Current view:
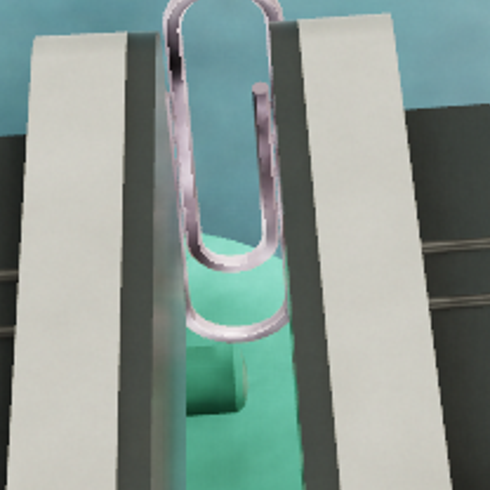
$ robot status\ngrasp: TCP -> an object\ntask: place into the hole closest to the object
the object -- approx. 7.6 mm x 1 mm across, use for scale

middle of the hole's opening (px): (149, 384)
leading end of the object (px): (241, 340)
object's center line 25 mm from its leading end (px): (214, 32)
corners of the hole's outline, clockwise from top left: (49, 357), (245, 343), (250, 411), (50, 426)
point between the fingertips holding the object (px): (226, 234)
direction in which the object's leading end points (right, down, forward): [0.04, 0.68, 0.73]
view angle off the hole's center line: 42°
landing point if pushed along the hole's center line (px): (244, 398)
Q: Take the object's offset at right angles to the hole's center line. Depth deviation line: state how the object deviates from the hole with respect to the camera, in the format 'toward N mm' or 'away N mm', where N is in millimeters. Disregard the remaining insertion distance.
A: toward 1.8 mm
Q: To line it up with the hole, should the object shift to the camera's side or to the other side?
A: the other side
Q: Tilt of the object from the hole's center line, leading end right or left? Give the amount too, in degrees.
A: right, 1°
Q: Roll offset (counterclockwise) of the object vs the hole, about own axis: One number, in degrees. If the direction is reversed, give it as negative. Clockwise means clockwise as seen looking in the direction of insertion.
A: -1
